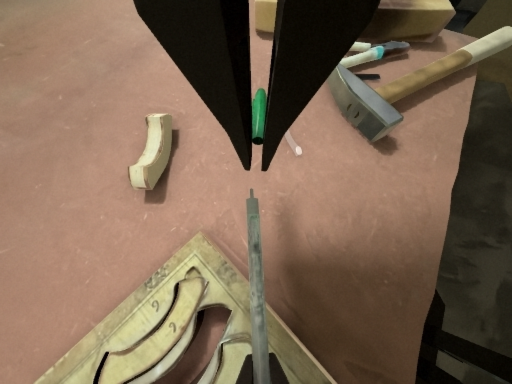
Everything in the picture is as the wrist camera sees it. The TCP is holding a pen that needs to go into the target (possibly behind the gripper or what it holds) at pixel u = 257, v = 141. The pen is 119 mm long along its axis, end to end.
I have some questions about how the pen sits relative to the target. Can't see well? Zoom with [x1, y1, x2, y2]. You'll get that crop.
[180, 120, 330, 270]
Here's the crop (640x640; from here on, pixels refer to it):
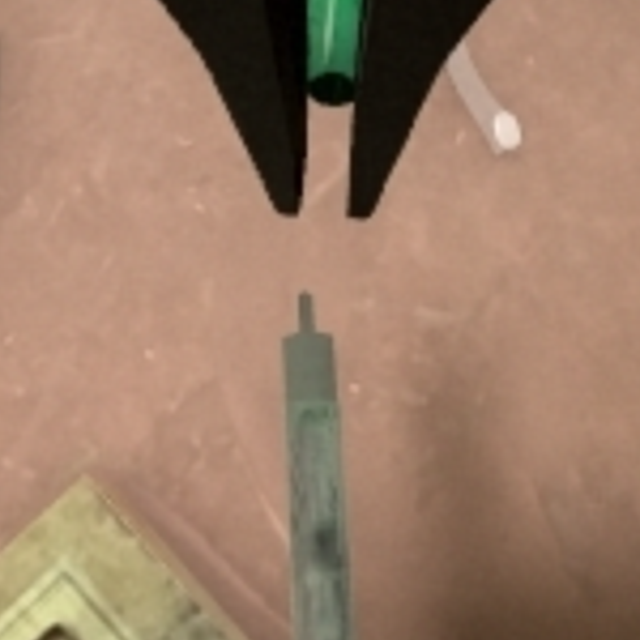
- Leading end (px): (305, 291)
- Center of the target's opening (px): (332, 89)
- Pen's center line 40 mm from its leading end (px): (321, 592)
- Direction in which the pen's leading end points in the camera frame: [-0.06, -0.94, 0.34]
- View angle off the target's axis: 53 deg
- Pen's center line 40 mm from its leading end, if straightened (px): (283, 592)
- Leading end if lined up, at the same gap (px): (319, 288)
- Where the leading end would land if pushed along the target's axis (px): (319, 95)

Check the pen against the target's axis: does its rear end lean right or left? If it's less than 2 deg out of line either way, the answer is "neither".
Right

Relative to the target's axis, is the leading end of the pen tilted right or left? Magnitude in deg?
Left, 7 deg
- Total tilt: 7 deg
